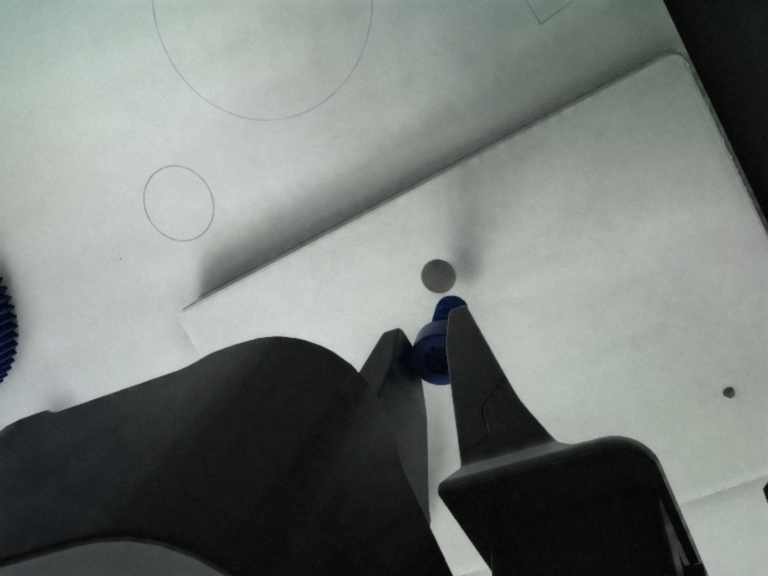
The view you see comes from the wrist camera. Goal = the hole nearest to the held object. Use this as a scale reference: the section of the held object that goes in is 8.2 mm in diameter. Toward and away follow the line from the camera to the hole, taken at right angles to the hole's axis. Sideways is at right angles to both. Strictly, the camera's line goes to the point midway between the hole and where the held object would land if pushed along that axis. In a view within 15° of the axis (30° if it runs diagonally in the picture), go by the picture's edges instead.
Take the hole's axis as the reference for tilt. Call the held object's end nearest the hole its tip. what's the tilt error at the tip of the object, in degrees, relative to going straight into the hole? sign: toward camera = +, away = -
+2°
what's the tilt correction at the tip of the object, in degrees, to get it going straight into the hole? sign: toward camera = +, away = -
-2°
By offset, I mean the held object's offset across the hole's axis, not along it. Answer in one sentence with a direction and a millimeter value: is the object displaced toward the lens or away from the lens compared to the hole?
It is displaced 2.9 mm away from the lens.
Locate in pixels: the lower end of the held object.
x=452, y=309
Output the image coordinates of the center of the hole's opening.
x=438, y=276
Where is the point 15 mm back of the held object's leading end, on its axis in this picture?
x=445, y=334
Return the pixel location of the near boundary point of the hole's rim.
x=446, y=262
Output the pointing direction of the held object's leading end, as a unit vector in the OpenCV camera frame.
[0.18, -0.36, 0.91]
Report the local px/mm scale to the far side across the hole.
3.6
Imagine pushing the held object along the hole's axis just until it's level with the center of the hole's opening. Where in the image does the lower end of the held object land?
x=457, y=299
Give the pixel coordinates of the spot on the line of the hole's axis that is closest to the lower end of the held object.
x=432, y=285
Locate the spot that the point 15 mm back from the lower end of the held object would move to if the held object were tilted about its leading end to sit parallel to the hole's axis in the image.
x=441, y=329
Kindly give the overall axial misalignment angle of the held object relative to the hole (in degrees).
6°
